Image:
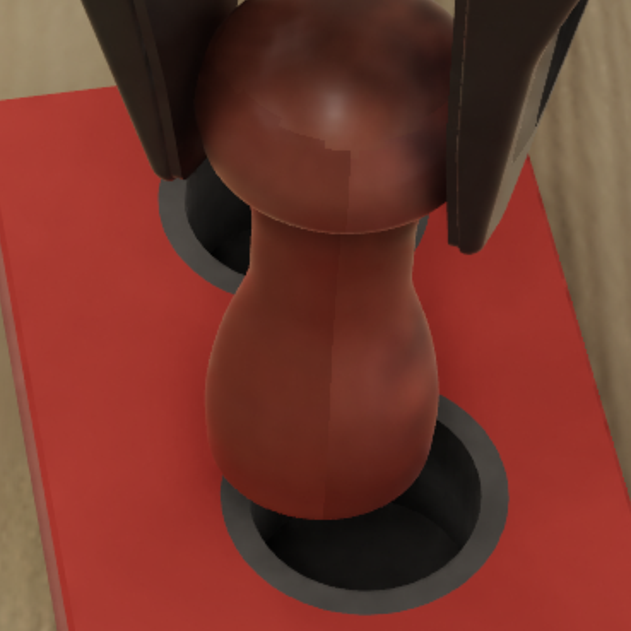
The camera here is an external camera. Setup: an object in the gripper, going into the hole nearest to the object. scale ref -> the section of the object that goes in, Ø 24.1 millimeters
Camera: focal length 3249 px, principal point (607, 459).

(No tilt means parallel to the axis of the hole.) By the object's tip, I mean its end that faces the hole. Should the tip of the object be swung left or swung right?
It should be swung right.
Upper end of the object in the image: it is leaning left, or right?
right
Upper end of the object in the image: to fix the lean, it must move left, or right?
left
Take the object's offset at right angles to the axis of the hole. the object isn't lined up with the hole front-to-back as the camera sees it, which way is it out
back, away from the camera
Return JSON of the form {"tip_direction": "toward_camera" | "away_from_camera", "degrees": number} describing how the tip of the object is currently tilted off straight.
{"tip_direction": "toward_camera", "degrees": 5.9}
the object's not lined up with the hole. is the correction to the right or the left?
to the right
